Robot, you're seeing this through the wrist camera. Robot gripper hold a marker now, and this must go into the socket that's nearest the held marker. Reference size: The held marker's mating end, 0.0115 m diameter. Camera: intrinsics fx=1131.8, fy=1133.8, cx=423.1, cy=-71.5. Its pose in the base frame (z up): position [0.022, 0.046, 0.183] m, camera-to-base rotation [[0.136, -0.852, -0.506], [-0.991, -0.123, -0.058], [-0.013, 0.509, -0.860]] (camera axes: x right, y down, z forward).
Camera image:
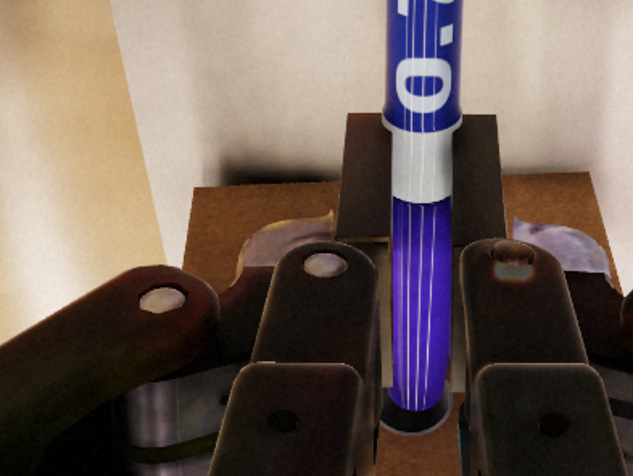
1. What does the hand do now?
Tilt the marker's back end 6 degrees nearer to the camera, pivoting on its leading end. Move the marker 0.8 mm to the left and 0.8 mm nearer to the camera. Then push it straight in.
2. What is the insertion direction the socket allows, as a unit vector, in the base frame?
[-0.99, -0.13, 0.00]
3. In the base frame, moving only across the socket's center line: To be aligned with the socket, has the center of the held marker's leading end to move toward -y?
no
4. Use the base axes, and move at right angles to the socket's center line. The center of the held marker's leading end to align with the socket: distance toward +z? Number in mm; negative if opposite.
0.8
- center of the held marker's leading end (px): (415, 388)
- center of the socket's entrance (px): (411, 398)
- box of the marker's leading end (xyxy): [387, 366, 444, 411]
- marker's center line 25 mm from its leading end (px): (418, 273)
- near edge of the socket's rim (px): (410, 432)
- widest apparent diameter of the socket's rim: 77 px
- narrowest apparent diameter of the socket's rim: 66 px
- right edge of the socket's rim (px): (449, 398)
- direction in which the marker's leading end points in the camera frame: [-0.02, 0.91, 0.42]
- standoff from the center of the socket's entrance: 1.5 mm
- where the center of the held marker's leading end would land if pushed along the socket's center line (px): (415, 394)
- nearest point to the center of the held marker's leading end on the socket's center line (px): (411, 392)
